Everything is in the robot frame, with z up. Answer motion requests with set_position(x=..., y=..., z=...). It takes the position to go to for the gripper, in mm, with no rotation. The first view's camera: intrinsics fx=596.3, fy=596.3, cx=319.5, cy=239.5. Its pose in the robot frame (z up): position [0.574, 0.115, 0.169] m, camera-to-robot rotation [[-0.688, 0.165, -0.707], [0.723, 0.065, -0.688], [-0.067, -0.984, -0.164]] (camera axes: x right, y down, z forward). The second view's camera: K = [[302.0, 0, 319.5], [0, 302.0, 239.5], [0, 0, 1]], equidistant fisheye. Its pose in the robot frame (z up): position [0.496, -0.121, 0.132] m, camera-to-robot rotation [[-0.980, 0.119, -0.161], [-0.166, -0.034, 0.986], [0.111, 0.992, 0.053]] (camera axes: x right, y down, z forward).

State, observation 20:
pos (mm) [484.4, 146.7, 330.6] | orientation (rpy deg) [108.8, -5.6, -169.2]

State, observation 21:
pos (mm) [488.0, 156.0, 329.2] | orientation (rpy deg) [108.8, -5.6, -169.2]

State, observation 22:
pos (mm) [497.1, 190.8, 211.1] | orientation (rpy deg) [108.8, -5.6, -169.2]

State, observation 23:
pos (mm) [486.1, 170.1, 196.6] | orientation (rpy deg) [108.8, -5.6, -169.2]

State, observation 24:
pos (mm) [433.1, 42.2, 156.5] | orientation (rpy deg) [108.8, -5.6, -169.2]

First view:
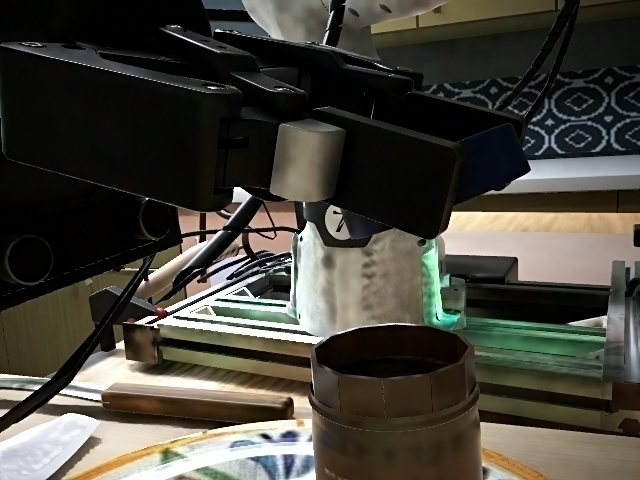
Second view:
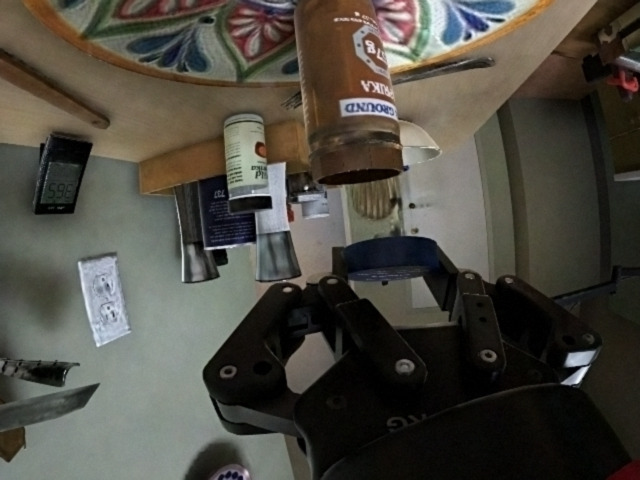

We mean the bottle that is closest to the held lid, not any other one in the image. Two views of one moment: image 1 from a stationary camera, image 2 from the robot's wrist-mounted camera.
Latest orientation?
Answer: [108.8, -5.6, -169.2]
